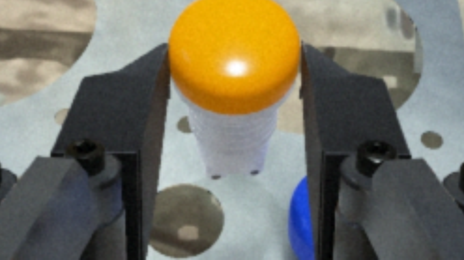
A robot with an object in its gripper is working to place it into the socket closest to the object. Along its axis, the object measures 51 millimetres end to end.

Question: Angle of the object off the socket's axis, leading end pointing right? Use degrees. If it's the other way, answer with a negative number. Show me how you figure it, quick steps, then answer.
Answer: Leading end at (231, 159)
50 mm back along its center line: (234, 31)
If it were straight, that would be at (231, 12)
The difference has a component of 1.8 px right
At about 4.88 px/mm, that's 1.8 / 4.88 = 0.4 mm
Its upper end leans asin(0.4 / 50) = 0° that way
Answer: 0
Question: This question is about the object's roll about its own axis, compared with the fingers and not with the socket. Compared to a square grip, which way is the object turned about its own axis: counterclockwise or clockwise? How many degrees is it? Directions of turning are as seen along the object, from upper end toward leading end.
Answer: Counterclockwise, 8°
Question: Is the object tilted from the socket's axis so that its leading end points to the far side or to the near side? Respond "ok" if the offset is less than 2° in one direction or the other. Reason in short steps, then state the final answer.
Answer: Leading end at (231, 159)
50 mm back along its center line: (234, 31)
If it were straight, that would be at (231, 12)
The difference has a component of 18.6 px to the near side
At about 3.48 px/mm, that's 18.6 / 3.48 = 5.3 mm
Its upper end leans asin(5.3 / 50) = 6° that way, so its leading end points to the far side
Answer: Far side
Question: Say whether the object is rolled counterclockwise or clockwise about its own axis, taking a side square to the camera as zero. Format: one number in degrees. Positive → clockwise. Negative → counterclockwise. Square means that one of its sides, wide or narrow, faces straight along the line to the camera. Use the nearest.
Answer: -9
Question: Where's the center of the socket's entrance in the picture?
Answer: (182, 219)
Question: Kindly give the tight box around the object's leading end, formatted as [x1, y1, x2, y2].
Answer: [201, 135, 263, 184]
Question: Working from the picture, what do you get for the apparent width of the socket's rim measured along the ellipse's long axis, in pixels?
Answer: 84 px
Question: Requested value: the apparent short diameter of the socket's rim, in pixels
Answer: 74 px
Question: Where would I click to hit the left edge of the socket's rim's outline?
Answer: (140, 221)
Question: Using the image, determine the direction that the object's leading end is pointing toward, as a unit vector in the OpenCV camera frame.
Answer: [-0.02, 0.71, 0.70]
